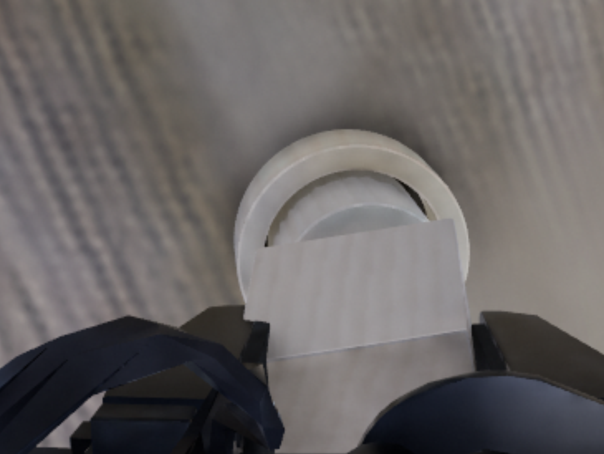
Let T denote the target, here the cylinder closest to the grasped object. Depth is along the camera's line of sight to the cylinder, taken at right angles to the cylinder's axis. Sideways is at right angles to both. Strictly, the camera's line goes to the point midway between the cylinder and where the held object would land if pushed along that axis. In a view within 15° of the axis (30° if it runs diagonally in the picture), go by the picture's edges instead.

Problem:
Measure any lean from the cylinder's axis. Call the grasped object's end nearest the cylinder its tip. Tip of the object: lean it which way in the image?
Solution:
Left
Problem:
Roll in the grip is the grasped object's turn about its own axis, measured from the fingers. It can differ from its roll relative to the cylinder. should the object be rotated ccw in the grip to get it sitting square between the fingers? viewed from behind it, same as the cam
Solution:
no
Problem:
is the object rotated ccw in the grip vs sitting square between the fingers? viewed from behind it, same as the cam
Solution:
yes
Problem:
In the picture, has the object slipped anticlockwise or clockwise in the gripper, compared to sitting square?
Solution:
anticlockwise
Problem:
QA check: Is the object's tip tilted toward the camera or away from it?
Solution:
The tip is tilted 8° toward the camera.
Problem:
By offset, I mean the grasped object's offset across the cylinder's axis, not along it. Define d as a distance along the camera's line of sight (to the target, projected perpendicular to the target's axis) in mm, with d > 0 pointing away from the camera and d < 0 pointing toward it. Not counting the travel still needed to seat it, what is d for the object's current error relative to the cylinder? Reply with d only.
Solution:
-1
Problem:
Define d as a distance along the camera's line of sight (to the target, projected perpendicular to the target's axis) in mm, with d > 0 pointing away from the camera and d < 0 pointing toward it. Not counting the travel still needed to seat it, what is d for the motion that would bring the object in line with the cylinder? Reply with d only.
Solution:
1
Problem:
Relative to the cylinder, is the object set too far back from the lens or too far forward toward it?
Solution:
Too far forward toward the lens, 1 mm.
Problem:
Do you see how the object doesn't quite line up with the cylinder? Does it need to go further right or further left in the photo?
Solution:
It needs to go further right.
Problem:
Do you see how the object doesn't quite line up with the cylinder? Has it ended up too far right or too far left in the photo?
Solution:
It's ended up too far left.
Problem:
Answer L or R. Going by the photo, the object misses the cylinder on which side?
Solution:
L
